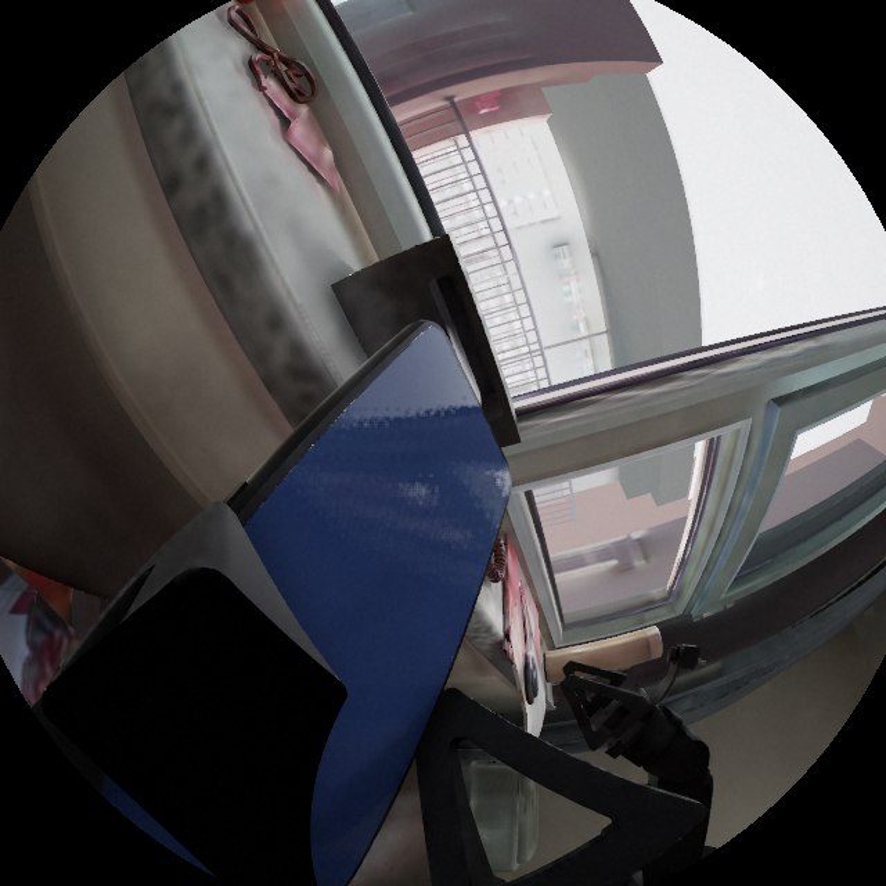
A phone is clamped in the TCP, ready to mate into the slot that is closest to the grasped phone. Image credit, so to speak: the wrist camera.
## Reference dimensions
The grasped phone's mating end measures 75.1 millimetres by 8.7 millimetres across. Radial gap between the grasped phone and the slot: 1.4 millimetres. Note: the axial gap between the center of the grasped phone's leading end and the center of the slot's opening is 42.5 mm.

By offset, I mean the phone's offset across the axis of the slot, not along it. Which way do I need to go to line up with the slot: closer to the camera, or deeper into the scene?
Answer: Closer to the camera.
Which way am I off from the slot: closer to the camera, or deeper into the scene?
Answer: Deeper into the scene.
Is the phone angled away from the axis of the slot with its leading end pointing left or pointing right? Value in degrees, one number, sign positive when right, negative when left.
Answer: 17
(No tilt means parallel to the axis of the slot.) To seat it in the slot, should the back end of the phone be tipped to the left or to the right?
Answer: right
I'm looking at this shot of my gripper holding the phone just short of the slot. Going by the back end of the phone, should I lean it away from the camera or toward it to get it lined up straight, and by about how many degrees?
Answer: Toward the camera, 3°
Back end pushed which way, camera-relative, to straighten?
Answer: Toward the camera.
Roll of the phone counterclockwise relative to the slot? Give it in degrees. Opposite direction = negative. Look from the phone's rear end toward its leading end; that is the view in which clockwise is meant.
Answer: 6
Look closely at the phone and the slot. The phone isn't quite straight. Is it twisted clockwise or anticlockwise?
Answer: anticlockwise
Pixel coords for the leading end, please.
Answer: [472, 406]
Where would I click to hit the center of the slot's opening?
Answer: [469, 353]
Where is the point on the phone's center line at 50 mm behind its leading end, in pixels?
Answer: [417, 512]
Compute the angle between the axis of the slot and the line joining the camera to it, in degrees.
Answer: 22°
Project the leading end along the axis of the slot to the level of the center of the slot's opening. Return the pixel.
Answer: [471, 360]
